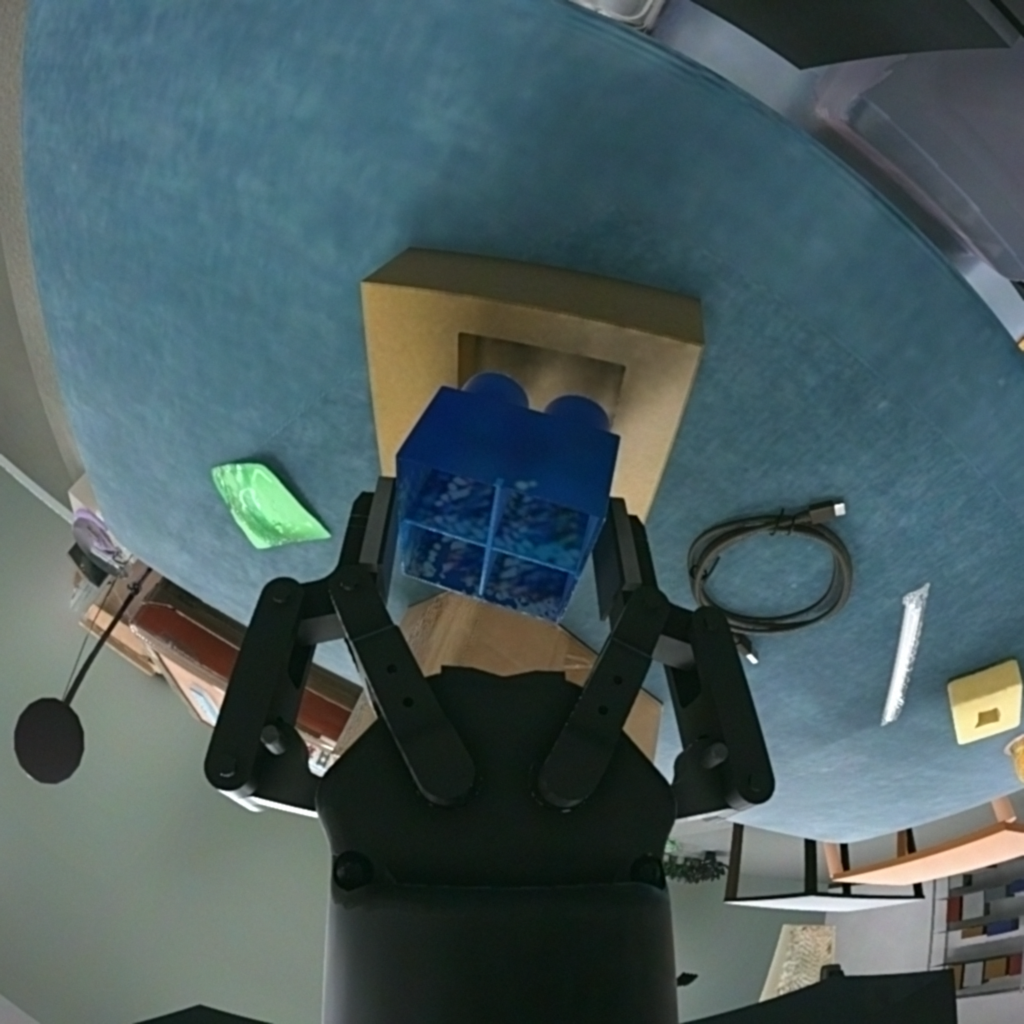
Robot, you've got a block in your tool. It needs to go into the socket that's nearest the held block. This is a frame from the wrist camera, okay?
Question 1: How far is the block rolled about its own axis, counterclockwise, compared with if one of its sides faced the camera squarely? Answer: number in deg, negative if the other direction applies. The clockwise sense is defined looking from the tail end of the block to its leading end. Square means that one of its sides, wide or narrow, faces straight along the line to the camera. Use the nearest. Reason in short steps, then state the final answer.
Across its leading end, its midline runs from (463, 420) to (598, 459)
Square to the camera, that would run from (464, 414) to (596, 466)
So it's rolled about 7° counterclockwise
So: 7

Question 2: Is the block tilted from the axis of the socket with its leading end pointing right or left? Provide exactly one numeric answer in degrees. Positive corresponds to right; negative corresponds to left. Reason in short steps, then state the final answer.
Leading end at (530, 439)
50 mm back along its center line: (494, 530)
If it were straight, that would be at (494, 528)
The difference has a component of 1.4 px right
At about 2.97 px/mm, that's 1.4 / 2.97 = 0.5 mm
Its tail end leans asin(0.5 / 50) = 1° that way, so its leading end points left
So: -1

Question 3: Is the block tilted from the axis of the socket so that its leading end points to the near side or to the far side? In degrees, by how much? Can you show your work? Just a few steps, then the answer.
If it were straight, the block would be seen about 40° from end-on
It's seen about 41° from end-on
Its tail end leans 41 - 40 = 1° to the far side, so its leading end points to the near side
So: Near side, 1°

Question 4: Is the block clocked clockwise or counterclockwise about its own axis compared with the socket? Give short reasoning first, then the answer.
Across its leading end, its midline runs from (463, 420) to (598, 459)
Matched to the socket, that would run from (463, 424) to (600, 456)
So it's rolled about 4° clockwise
So: Clockwise

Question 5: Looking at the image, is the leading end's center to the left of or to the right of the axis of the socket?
Right

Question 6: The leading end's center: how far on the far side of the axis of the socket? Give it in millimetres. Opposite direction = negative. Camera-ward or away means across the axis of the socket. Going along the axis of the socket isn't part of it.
1.6

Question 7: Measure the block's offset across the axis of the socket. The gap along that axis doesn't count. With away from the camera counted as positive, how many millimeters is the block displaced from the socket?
1.6 mm
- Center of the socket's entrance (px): (532, 416)
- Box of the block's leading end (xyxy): [459, 362, 618, 506]
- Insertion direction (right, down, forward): [0.27, -0.69, 0.67]
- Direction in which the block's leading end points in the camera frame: [0.27, -0.71, 0.65]
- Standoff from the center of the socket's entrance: 12.7 mm
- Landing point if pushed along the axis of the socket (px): (537, 422)
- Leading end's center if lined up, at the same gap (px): (524, 434)
